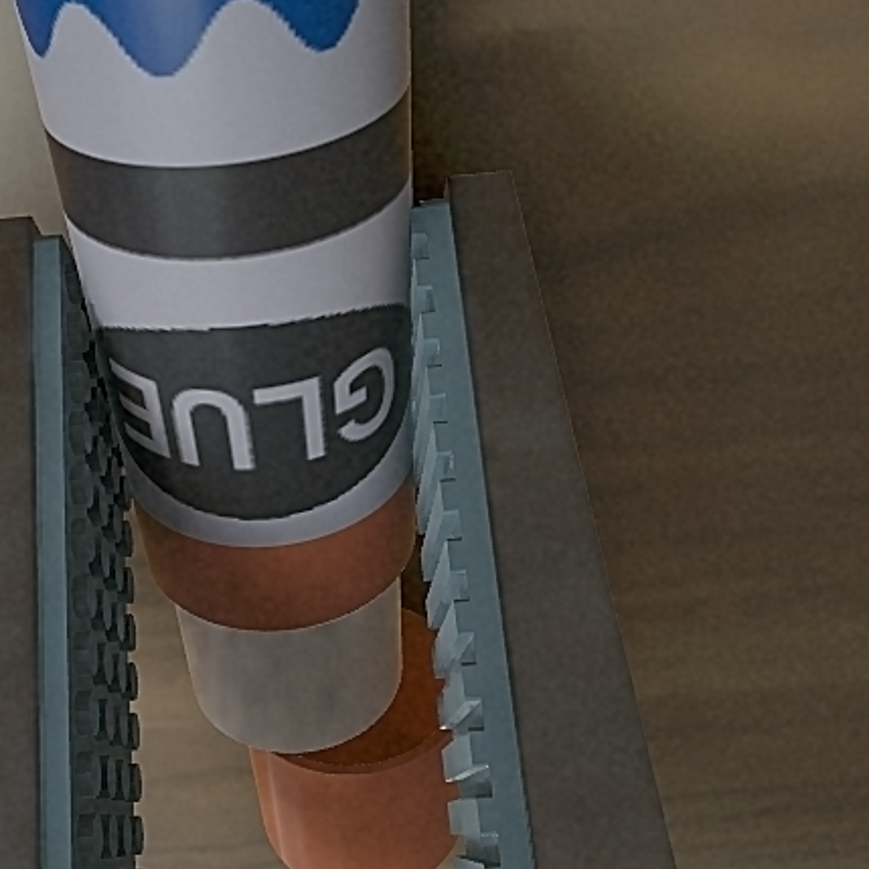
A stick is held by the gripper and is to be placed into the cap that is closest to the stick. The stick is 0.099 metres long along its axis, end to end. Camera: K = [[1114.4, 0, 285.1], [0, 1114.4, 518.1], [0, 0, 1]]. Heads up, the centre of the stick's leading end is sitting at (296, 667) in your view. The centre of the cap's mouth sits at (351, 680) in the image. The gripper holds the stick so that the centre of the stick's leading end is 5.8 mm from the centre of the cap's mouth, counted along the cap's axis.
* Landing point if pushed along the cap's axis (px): (301, 702)
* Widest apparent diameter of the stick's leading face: 210 px
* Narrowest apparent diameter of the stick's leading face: 160 px
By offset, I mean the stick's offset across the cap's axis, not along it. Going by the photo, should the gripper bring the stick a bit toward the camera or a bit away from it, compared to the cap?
A bit away from the camera, 2 mm.
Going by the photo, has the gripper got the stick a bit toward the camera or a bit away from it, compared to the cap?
A bit toward the camera, 2 mm.
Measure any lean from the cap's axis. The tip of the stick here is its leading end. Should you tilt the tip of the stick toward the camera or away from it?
toward
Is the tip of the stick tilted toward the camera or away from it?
away
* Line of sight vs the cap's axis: 41°
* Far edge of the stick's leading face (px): (289, 592)
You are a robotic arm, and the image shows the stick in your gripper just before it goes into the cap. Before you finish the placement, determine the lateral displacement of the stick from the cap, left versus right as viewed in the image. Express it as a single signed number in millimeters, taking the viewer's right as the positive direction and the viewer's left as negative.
-6 mm
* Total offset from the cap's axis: 6 mm
